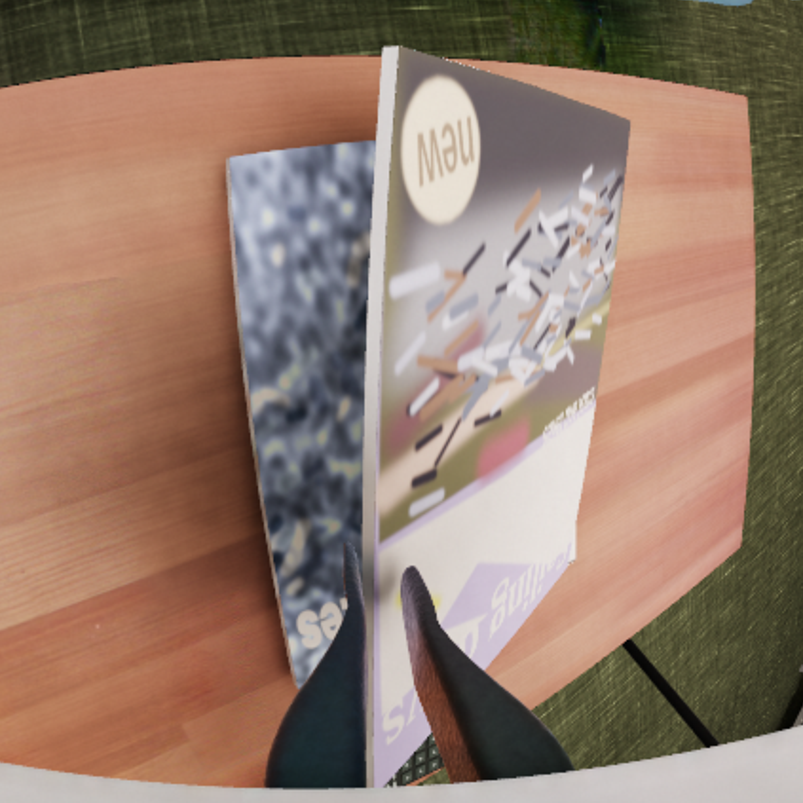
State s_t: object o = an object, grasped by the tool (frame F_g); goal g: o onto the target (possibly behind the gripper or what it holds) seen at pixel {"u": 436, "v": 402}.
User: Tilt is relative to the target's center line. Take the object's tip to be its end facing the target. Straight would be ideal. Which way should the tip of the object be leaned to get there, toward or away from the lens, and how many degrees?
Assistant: Away from the lens, 23°
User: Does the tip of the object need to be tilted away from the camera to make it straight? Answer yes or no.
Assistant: yes
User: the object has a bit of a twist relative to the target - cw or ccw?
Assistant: cw
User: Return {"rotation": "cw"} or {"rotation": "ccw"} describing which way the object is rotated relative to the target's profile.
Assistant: {"rotation": "cw"}
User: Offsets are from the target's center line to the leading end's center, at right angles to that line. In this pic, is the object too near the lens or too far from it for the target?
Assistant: Too near
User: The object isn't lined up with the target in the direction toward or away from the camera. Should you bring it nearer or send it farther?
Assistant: Farther
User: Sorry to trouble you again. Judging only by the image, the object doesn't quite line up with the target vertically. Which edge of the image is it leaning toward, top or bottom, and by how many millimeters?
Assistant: Top, 2 mm
